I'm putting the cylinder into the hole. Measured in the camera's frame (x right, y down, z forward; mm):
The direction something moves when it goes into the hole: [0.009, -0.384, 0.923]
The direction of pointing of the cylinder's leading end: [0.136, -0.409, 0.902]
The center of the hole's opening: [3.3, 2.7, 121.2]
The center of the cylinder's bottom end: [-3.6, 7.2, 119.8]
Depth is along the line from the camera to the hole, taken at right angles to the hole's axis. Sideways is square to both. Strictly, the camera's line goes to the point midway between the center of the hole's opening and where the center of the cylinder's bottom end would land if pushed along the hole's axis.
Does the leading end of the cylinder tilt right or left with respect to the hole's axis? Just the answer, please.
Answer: Right

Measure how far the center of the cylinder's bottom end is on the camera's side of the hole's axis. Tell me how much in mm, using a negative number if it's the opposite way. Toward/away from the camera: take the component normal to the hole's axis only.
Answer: -4

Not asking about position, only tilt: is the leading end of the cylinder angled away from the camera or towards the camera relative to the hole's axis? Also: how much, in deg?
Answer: Towards, 2°

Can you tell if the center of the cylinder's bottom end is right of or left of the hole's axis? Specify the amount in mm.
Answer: Left, 7 mm
